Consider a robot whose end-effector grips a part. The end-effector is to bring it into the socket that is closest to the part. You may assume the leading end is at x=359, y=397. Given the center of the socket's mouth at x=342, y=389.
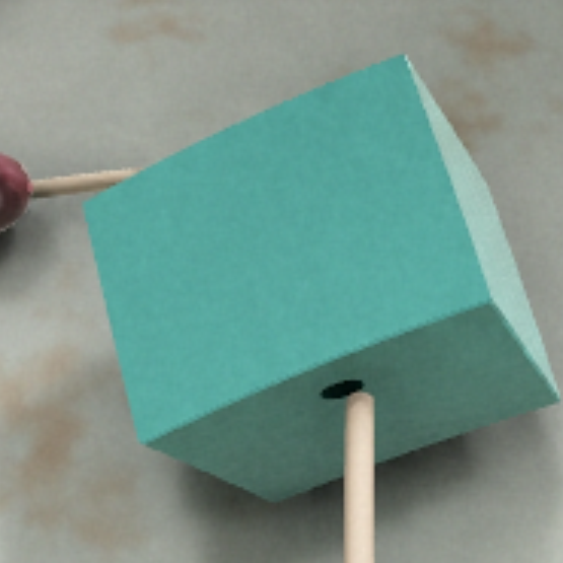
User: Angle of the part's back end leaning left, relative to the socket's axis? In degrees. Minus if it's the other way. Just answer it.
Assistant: 12
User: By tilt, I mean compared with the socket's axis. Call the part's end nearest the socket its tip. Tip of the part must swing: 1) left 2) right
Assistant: 1
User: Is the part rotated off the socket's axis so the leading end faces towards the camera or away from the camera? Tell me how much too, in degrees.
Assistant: 12° away
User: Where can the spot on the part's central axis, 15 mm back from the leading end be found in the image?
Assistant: x=361, y=477
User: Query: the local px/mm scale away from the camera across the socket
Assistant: 2.5
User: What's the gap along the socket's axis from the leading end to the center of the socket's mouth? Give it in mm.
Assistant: 2.9 mm
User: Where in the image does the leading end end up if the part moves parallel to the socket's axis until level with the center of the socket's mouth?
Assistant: x=354, y=381
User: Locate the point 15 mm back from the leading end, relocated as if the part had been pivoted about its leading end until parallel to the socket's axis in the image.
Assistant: x=384, y=482
